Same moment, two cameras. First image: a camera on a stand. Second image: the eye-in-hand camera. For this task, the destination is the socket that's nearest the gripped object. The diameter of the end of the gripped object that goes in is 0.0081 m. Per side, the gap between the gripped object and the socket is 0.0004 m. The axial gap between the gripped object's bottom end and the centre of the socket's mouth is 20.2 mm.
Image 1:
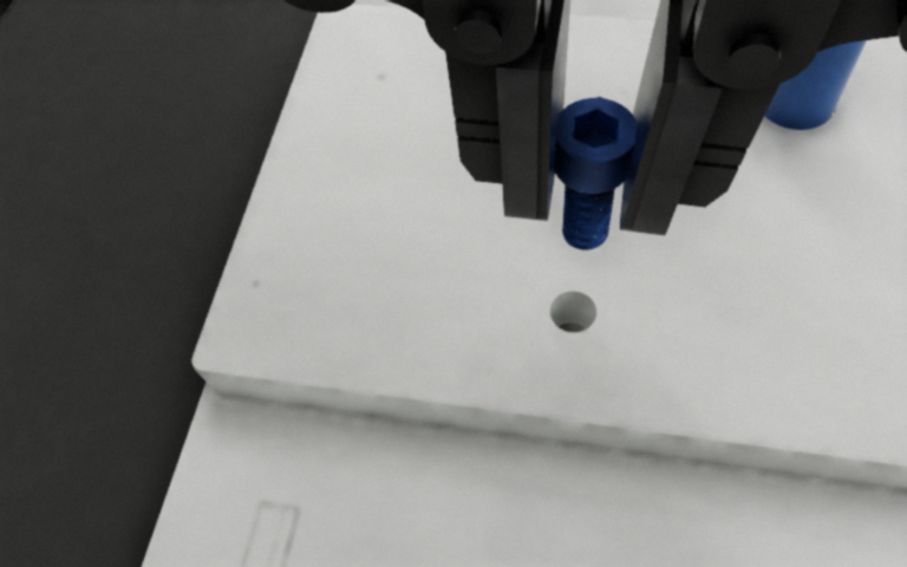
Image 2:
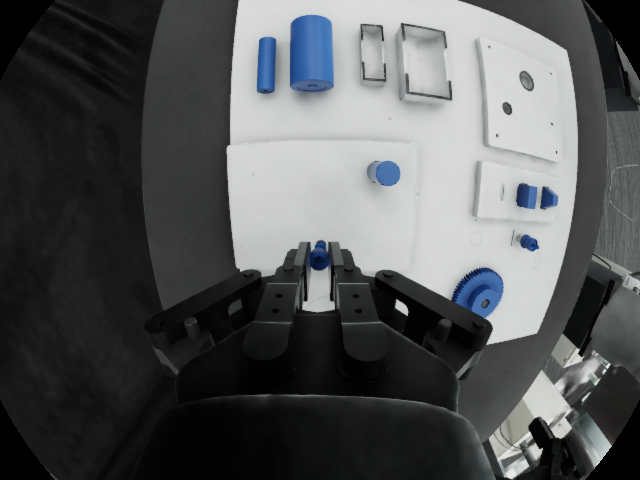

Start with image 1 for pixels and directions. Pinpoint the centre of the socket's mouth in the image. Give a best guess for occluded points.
[573, 311]
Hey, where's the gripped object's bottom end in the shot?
[585, 232]
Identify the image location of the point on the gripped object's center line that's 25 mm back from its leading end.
[594, 142]
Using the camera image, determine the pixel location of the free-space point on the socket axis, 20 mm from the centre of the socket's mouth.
[576, 259]
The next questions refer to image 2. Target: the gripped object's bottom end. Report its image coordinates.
[320, 247]
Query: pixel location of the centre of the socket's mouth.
[320, 245]
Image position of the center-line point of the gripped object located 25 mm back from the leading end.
[319, 259]
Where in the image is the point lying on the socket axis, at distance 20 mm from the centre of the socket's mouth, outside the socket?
[319, 254]
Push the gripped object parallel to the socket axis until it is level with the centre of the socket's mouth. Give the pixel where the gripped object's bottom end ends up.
[321, 238]
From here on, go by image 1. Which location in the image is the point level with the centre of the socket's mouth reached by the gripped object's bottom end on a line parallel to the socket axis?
[580, 287]
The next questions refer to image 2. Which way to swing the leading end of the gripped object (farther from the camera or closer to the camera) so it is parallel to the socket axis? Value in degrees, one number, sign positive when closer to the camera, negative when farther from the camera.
1
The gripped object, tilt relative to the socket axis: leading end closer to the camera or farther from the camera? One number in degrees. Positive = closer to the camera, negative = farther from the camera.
-1
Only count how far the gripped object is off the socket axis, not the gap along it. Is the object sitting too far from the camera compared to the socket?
No
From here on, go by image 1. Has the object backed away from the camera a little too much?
Yes
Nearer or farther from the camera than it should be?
farther
